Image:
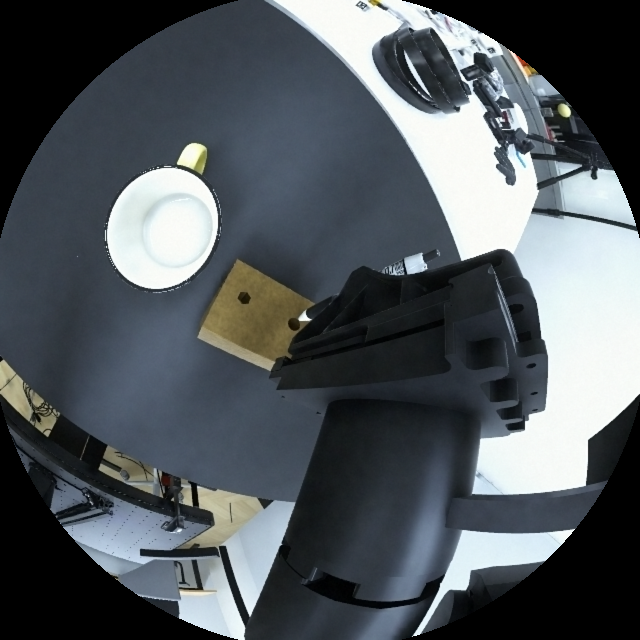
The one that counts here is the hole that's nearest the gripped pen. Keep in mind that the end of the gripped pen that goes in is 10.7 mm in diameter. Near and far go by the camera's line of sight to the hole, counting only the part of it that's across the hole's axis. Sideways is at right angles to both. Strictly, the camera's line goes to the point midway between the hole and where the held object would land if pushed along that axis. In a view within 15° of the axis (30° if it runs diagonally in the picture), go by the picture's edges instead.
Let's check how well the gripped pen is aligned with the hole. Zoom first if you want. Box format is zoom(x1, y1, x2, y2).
zoom(250, 290, 350, 390)
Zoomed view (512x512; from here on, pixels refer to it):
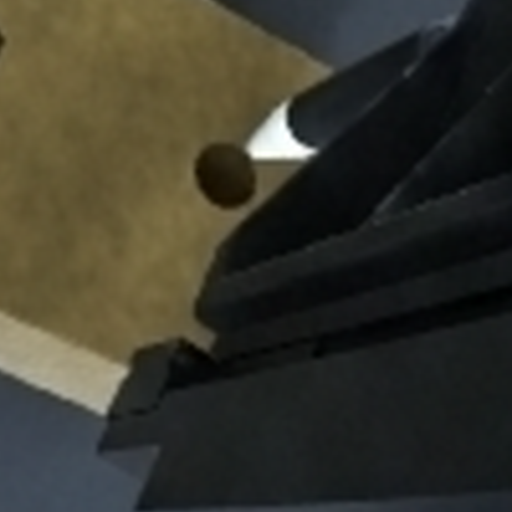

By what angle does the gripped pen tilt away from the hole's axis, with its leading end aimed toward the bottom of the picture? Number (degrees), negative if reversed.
-1

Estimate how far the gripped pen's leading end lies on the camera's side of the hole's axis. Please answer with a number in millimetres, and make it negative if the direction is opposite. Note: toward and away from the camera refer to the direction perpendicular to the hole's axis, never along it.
-3.8
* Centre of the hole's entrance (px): (225, 175)
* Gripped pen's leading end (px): (256, 148)
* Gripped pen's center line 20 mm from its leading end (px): (316, 118)
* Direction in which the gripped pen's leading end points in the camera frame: [-0.58, 0.25, 0.77]
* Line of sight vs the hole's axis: 32°
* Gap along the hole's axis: 7.4 mm
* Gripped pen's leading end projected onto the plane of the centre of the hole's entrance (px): (236, 159)
